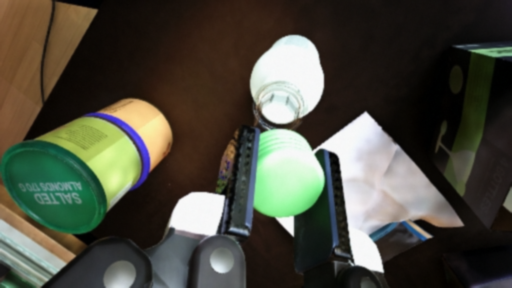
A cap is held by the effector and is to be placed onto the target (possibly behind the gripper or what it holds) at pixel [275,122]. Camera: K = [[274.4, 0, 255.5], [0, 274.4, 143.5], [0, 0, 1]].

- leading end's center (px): [276, 159]
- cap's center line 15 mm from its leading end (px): [284, 183]
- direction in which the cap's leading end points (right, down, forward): [-0.09, -0.45, 0.89]
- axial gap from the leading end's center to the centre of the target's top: 26.7 mm
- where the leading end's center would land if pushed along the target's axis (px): [282, 130]
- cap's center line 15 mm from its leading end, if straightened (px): [271, 182]

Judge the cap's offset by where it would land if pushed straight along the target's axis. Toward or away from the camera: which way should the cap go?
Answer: Toward the camera

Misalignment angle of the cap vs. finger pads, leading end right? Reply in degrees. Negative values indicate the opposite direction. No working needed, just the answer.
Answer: 0.2

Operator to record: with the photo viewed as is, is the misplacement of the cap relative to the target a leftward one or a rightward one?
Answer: Rightward

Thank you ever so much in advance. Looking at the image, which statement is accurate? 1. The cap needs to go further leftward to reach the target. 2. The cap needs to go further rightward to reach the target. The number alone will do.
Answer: 1
